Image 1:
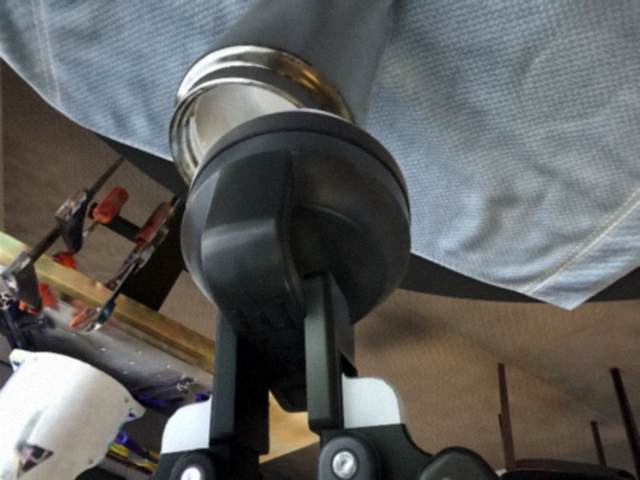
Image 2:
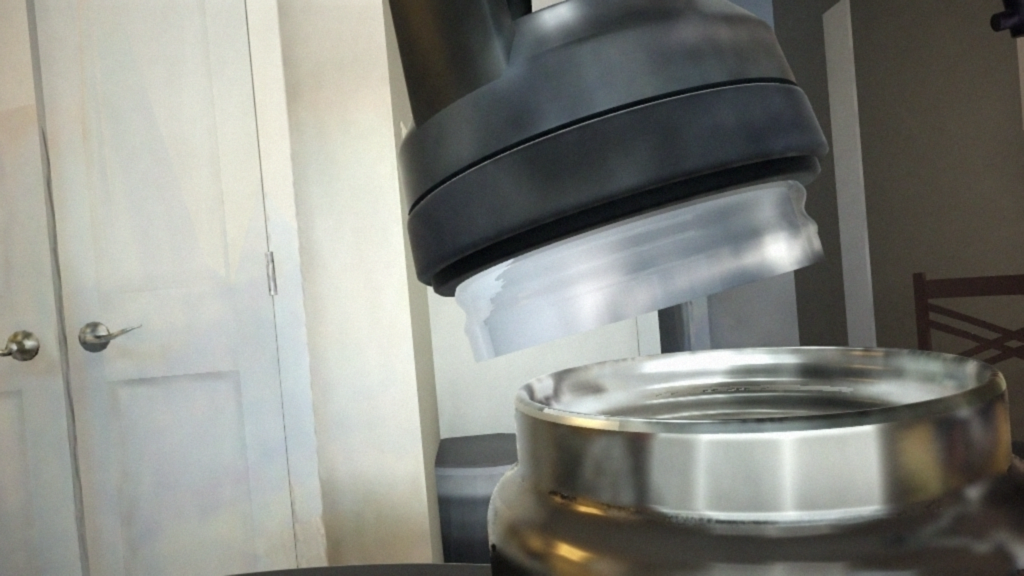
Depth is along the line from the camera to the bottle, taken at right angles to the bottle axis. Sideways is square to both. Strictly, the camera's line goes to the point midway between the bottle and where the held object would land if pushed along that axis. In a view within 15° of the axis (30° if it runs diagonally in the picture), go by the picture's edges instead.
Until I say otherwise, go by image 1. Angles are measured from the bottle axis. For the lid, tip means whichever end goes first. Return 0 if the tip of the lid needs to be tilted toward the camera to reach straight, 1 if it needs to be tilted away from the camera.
0
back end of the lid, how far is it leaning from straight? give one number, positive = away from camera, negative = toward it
-11°
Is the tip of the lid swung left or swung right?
It's swung left.
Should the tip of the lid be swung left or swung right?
It should be swung right.
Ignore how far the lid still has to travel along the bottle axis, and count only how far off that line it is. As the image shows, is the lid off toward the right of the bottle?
Yes
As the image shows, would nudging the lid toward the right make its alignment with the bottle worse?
Yes
